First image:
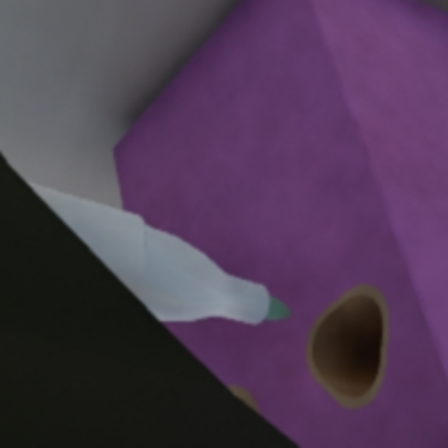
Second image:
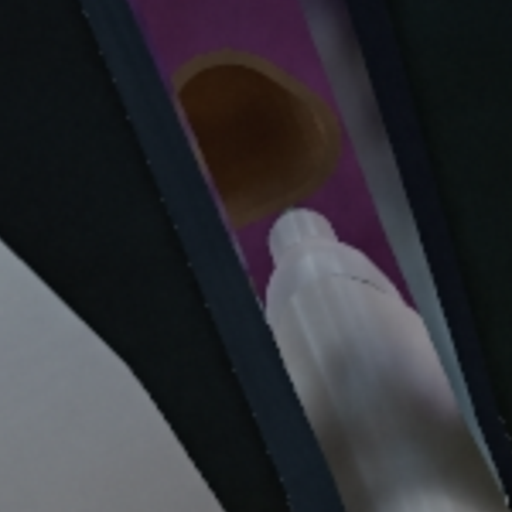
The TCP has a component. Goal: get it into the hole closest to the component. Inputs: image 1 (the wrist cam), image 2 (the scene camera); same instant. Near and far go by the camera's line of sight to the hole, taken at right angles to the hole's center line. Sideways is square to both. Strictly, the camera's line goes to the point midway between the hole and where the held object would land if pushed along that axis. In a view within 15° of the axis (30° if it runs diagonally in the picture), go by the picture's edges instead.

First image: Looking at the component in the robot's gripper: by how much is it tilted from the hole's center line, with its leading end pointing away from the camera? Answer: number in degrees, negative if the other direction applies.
0
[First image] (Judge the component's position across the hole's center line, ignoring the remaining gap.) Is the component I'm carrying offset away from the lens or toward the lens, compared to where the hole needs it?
It's offset away from the lens.
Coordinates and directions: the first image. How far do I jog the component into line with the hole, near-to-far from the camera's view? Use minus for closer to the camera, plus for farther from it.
-3.7 mm
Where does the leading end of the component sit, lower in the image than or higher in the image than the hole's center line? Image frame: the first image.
Higher
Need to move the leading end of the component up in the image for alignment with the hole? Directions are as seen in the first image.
No
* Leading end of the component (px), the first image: [288, 313]
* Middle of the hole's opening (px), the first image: [349, 345]
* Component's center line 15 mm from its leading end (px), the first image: [191, 286]
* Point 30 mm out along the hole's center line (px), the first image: [152, 290]
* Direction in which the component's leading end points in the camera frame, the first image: [0.89, 0.30, 0.35]
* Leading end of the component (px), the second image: [290, 213]
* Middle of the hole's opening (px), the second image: [238, 142]
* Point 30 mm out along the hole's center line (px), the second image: [302, 303]
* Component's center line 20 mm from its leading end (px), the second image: [334, 321]
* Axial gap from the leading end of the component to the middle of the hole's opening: 7.4 mm
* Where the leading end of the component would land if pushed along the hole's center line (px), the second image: [275, 175]
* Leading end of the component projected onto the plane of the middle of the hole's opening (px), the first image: [333, 326]
